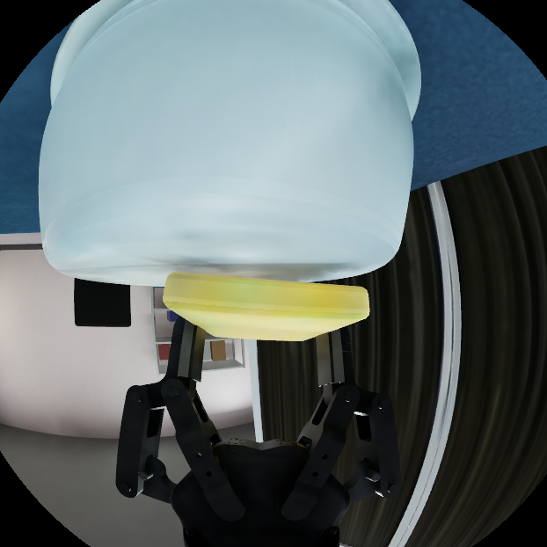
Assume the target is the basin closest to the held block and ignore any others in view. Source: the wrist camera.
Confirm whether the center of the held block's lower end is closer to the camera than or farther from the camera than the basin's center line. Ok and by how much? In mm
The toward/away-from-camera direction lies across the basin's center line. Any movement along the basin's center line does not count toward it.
Can't tell exactly from this view: somewhere between 17.0 mm closer and 2.0 mm farther. I'd look again from closer, or from another side.
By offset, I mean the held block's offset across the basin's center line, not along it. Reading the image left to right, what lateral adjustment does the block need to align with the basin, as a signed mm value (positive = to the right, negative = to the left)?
-23.0 mm
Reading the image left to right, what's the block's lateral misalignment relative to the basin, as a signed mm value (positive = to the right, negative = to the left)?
+23.0 mm
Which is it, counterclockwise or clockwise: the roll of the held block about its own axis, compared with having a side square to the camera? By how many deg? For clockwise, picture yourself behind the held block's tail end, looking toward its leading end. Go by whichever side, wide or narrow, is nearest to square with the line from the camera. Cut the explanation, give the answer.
clockwise, 3°
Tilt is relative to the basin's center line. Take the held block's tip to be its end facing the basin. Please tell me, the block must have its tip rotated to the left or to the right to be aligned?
To the left.
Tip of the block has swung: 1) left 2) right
2
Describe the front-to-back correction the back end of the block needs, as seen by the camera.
Leaning away from the camera
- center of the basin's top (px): (220, 278)
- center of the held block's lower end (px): (263, 310)
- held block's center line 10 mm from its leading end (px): (262, 328)
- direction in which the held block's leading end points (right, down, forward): [0.02, -0.94, 0.35]
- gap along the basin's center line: 18.1 mm
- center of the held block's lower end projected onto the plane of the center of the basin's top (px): (262, 276)
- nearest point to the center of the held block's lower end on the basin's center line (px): (221, 311)
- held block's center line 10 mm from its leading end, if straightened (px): (264, 328)
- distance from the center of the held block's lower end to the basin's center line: 23.8 mm
